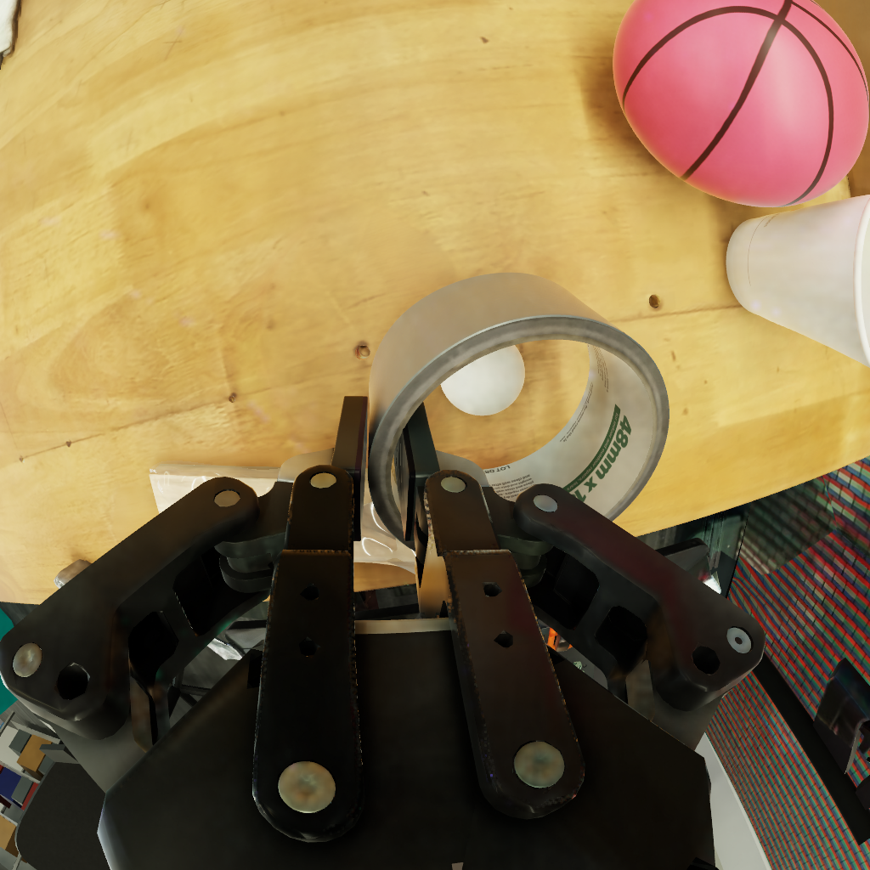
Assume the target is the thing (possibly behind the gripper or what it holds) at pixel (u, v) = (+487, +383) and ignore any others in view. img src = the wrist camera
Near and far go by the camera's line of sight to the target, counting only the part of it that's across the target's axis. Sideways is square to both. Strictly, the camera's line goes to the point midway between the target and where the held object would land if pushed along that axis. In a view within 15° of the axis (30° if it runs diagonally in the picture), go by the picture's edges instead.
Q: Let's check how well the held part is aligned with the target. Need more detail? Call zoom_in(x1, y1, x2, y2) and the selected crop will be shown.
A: zoom_in(290, 170, 690, 570)
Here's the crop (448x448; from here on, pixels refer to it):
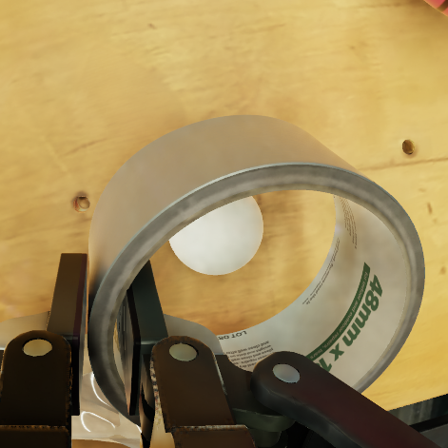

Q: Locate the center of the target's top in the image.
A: [221, 238]

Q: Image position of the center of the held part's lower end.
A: [227, 246]

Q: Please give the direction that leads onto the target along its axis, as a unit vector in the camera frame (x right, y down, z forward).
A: [-0.03, -0.36, 0.93]

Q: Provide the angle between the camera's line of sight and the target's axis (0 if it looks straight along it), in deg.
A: 16.7°

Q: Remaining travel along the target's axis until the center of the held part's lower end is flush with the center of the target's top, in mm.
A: 20.5 mm

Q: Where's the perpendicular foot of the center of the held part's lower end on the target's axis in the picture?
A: [230, 253]

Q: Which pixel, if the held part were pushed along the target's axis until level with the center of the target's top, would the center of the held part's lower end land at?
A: [219, 231]

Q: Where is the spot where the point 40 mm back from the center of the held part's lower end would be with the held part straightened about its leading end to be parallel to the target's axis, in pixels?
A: [251, 287]

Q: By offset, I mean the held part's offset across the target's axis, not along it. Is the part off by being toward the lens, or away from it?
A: Toward the lens, 2.8 mm.

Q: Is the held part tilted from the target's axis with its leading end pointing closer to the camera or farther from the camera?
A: Closer

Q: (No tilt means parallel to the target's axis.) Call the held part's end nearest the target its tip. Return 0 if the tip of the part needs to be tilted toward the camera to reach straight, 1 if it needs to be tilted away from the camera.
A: 1
